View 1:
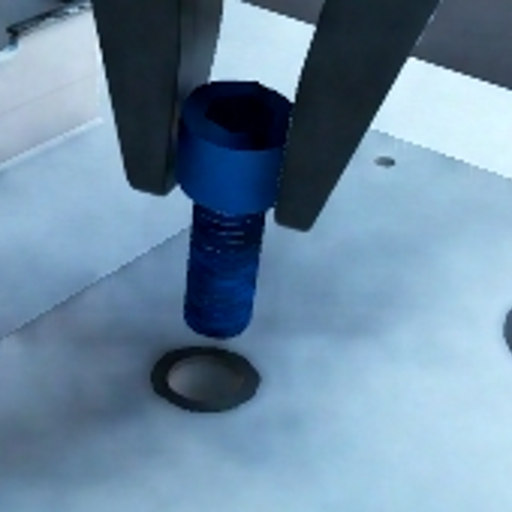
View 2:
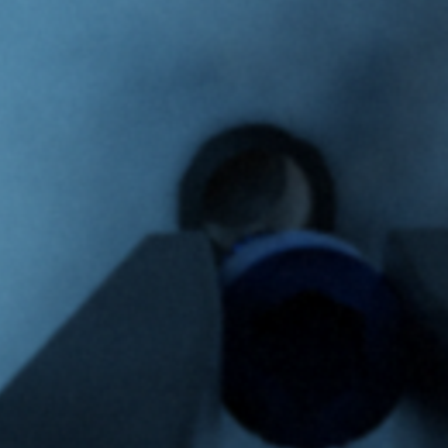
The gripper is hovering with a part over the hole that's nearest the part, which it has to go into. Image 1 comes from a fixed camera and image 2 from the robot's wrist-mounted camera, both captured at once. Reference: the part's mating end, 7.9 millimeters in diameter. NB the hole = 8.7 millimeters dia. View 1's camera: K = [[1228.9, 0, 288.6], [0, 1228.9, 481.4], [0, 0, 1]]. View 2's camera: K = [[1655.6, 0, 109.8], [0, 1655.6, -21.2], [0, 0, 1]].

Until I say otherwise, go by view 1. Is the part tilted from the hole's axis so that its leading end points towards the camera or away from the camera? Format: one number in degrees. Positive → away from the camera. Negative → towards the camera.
9
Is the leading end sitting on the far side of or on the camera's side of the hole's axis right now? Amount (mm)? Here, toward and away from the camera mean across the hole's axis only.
far side, 4.5 mm
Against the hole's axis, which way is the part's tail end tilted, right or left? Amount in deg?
right, 4 deg
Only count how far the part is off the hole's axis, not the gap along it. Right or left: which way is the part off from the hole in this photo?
It's off to the right.
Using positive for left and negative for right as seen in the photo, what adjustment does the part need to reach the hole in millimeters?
+1.2 mm
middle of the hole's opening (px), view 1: (205, 378)
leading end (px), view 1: (216, 318)
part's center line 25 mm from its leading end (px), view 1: (238, 137)
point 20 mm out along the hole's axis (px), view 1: (208, 225)
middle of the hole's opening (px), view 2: (257, 204)
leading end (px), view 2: (270, 280)
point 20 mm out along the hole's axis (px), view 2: (312, 275)
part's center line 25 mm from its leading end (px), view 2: (305, 341)
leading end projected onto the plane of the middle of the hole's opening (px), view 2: (257, 261)
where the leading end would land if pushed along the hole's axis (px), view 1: (215, 355)
